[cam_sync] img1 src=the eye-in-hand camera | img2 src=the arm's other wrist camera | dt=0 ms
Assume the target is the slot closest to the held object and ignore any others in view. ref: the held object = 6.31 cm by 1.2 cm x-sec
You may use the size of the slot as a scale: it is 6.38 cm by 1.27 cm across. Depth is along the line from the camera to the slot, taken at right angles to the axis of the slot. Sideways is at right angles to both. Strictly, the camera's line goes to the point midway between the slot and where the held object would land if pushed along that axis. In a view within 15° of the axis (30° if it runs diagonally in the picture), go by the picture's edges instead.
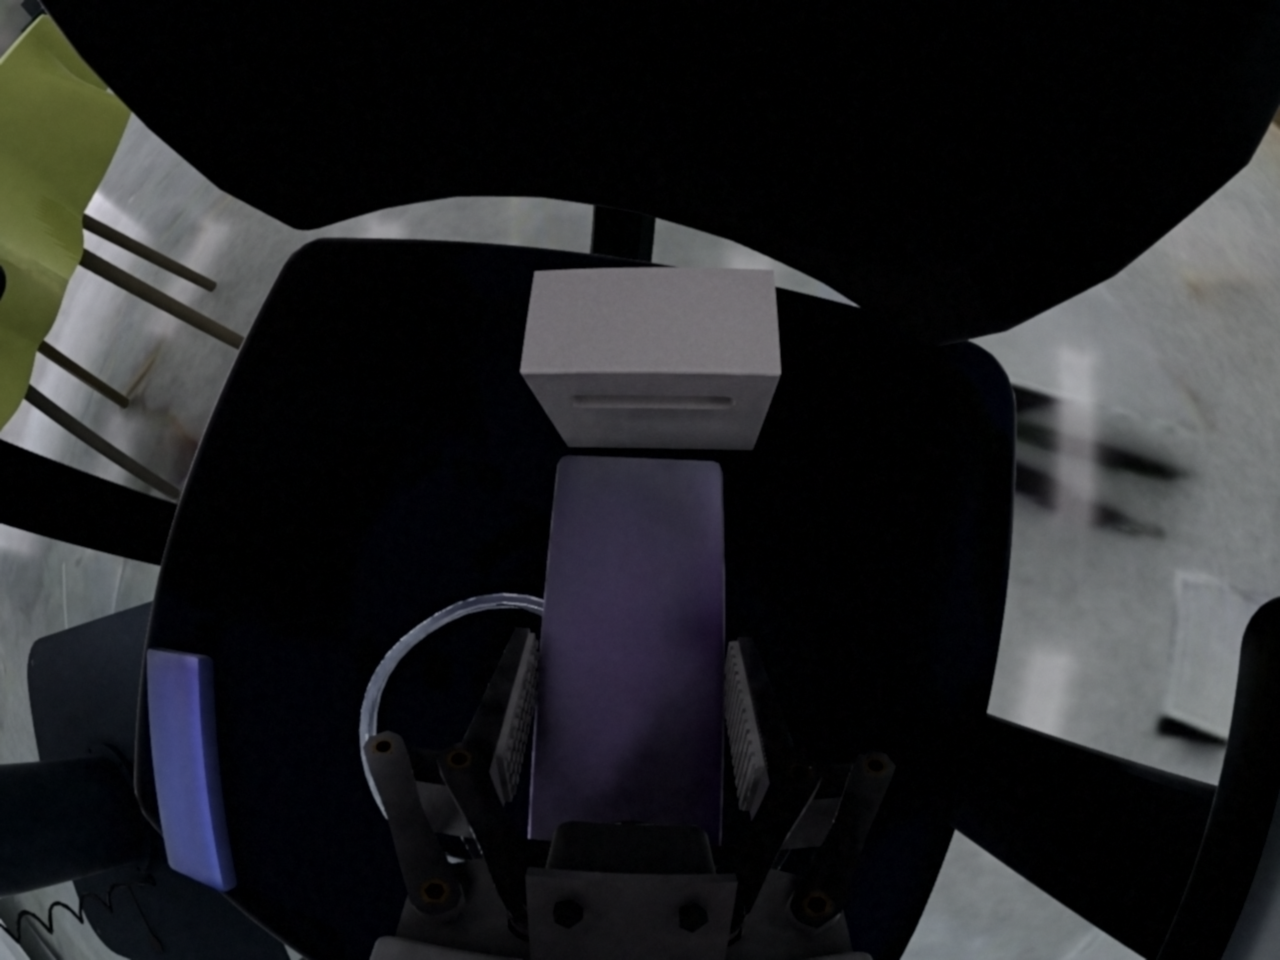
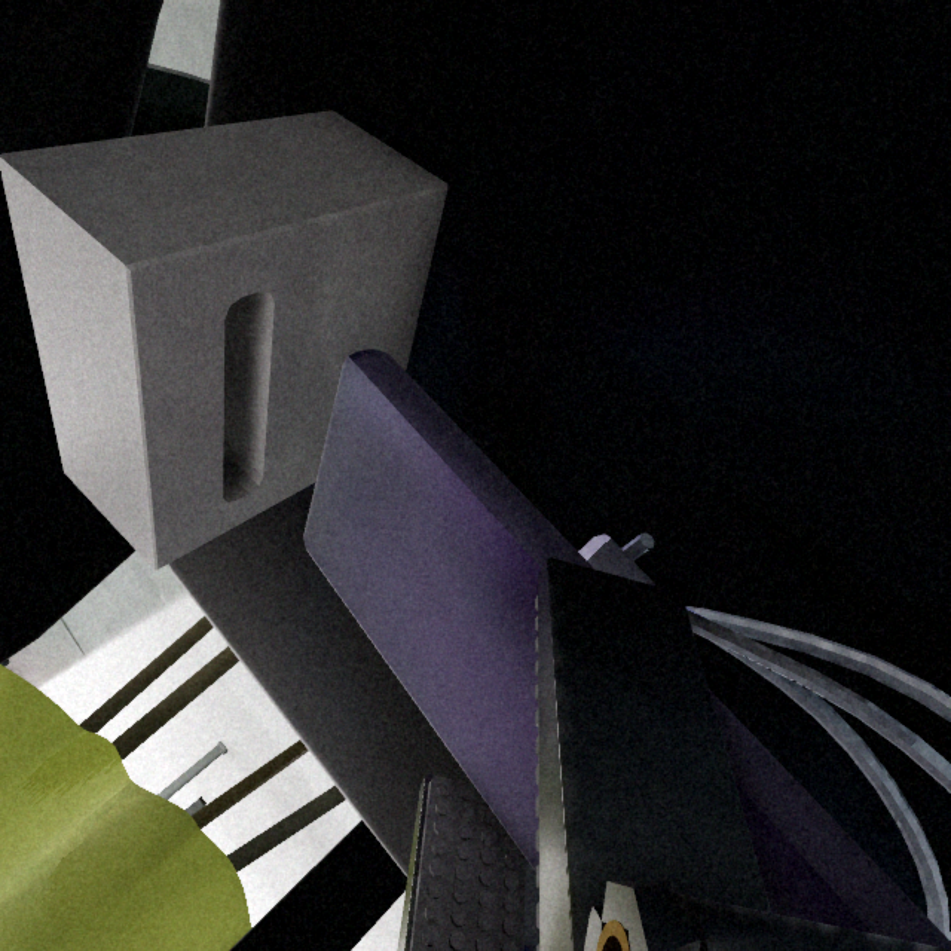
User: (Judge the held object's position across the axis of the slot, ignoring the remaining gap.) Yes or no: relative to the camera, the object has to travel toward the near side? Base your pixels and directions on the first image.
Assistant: Yes

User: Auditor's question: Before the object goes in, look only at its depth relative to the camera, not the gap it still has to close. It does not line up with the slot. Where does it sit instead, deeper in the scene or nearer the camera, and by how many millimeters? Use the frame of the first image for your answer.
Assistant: Deeper in the scene, 11 mm

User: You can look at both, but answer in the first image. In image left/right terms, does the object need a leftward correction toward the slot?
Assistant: No

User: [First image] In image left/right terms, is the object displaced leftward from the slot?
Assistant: Yes

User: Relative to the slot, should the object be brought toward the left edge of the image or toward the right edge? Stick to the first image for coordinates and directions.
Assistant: It should be brought toward the right edge.

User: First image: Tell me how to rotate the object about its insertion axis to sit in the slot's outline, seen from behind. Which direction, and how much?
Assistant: Counterclockwise, 5 degrees

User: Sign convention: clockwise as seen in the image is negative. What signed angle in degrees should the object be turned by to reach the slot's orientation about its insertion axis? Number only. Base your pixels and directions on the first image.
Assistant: 5

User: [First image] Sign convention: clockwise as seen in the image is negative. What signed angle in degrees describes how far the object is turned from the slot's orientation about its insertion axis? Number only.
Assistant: -5

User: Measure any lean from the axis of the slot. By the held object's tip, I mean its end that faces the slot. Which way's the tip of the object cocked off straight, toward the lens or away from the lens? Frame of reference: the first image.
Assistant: Away
